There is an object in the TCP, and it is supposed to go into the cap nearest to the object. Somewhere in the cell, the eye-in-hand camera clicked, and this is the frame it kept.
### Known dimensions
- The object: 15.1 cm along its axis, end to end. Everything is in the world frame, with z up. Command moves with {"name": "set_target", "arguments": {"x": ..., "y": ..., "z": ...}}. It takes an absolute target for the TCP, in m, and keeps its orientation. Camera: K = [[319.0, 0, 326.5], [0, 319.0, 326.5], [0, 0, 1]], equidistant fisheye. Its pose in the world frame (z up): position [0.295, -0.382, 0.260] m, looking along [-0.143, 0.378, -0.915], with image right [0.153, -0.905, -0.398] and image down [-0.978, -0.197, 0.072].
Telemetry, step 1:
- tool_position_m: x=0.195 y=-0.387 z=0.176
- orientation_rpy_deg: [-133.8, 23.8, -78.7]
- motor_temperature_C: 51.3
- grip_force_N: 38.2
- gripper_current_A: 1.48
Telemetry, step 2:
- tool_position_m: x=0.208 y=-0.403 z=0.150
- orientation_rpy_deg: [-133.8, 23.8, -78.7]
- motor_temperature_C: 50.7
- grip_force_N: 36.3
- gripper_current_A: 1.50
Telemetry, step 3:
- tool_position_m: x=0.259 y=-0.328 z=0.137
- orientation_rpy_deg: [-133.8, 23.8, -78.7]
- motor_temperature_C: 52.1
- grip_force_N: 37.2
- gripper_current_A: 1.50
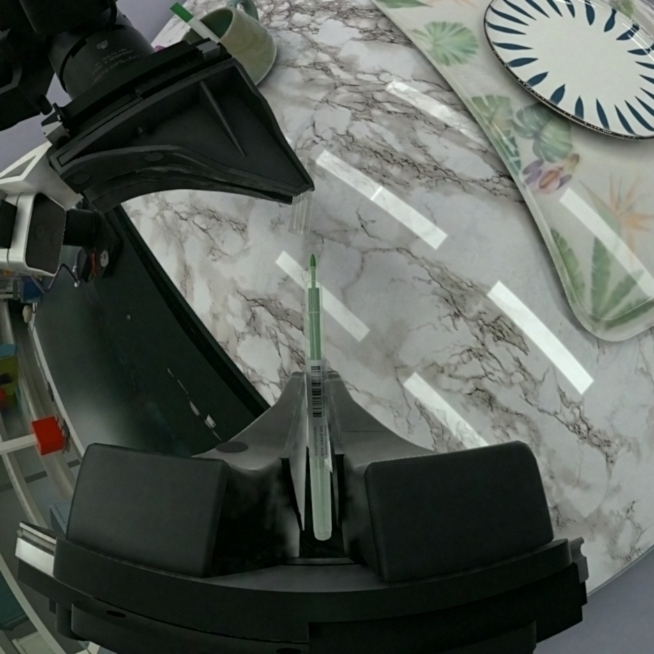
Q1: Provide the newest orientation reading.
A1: [-133.8, 23.8, -78.7]
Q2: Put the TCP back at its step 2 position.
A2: {"name": "set_target", "arguments": {"x": 0.208, "y": -0.403, "z": 0.150}}
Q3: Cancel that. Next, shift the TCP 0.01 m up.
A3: {"name": "set_target", "arguments": {"x": 0.259, "y": -0.328, "z": 0.147}}
